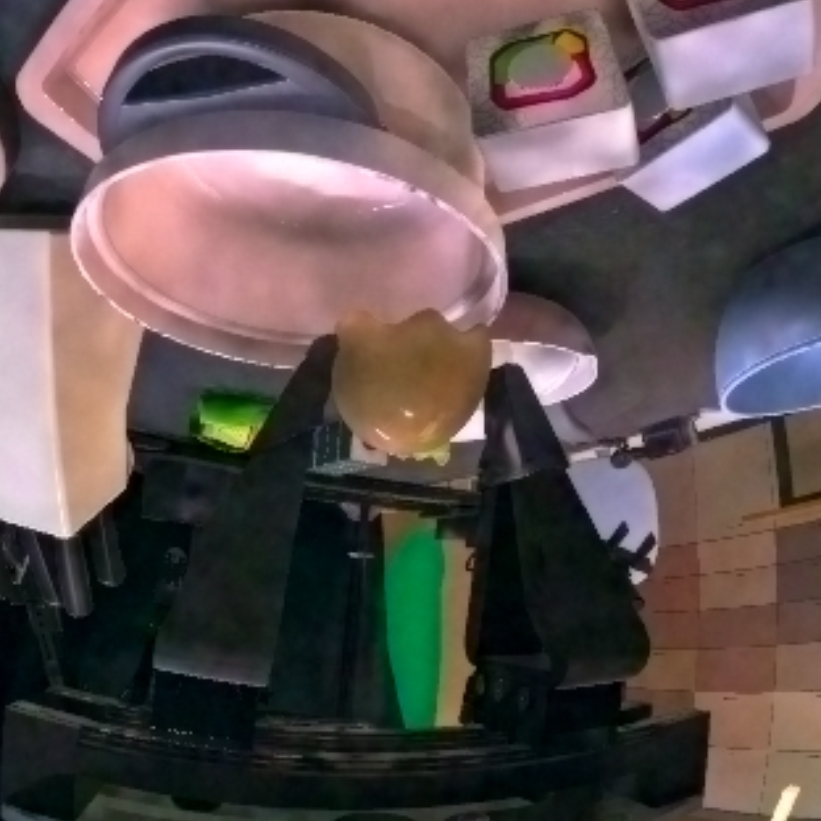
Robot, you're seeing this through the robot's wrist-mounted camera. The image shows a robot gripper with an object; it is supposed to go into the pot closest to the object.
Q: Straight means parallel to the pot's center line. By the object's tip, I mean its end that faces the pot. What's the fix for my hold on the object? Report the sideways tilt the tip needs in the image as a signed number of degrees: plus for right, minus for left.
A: -7°
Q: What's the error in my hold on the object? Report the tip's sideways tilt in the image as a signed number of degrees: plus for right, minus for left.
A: 7°
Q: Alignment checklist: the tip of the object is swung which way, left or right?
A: right
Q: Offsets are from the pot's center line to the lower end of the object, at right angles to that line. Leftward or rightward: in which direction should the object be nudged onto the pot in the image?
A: Leftward
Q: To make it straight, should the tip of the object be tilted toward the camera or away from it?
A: The tip should be tilted 4° away from the camera.
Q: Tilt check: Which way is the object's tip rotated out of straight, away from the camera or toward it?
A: The tip is rotated 4° toward the camera.
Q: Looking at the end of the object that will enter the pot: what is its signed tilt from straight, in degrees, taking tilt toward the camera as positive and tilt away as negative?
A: 4°
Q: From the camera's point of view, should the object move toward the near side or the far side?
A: Toward the far side.
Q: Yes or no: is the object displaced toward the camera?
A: Yes
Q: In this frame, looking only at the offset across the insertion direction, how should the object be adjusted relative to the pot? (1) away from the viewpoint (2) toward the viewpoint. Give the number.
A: 1
